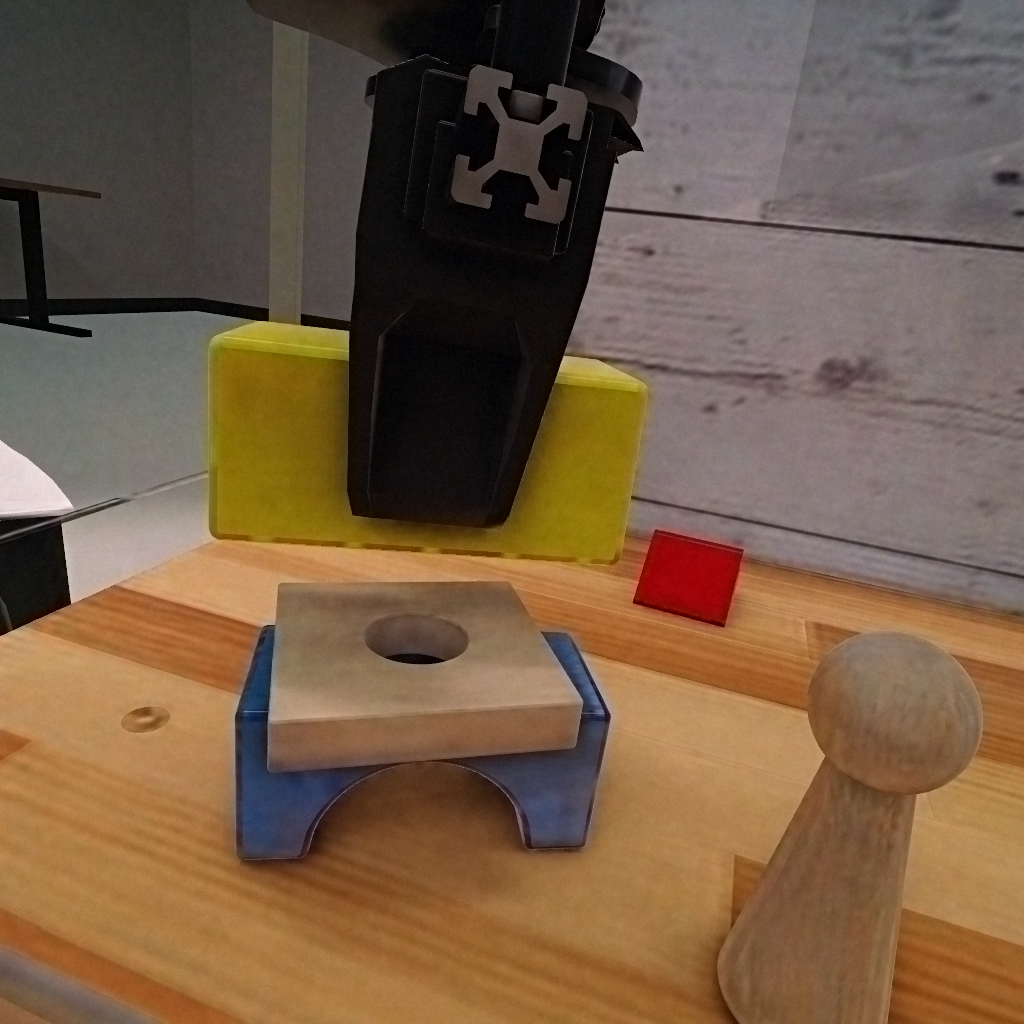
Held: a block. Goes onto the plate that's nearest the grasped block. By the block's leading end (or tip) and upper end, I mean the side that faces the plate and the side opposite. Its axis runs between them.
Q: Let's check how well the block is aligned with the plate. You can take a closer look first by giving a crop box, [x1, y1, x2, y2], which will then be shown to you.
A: [30, 290, 620, 880]
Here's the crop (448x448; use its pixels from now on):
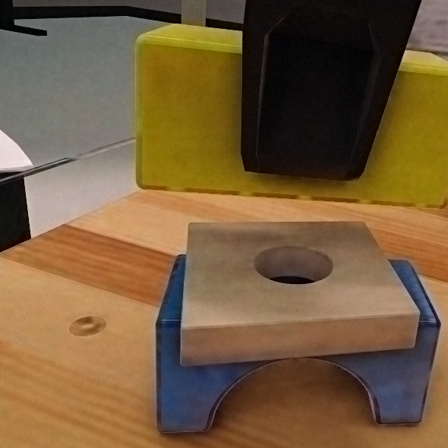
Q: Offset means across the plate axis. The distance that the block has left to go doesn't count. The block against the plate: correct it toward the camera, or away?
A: toward the camera
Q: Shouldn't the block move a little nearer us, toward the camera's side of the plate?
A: Yes
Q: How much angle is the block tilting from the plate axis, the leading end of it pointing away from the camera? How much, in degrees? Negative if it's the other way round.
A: -1.2
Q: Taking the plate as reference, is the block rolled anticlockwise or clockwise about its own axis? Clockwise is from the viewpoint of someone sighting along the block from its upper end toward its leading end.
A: Clockwise
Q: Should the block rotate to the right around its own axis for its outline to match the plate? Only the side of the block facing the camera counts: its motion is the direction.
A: Yes
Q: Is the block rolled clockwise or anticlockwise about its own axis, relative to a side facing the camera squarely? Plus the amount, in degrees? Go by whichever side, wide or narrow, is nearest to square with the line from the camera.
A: 2.7° anticlockwise
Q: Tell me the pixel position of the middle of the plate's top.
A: (292, 262)
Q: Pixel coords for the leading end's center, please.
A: (297, 178)
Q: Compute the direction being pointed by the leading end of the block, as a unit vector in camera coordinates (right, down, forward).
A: [-0.12, 0.95, 0.30]
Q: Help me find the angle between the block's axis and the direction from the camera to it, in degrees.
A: 70.9
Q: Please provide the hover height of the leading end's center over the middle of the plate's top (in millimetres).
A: 18
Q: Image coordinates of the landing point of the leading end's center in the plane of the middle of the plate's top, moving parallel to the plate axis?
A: (291, 253)
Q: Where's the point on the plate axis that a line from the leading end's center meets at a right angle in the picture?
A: (298, 185)
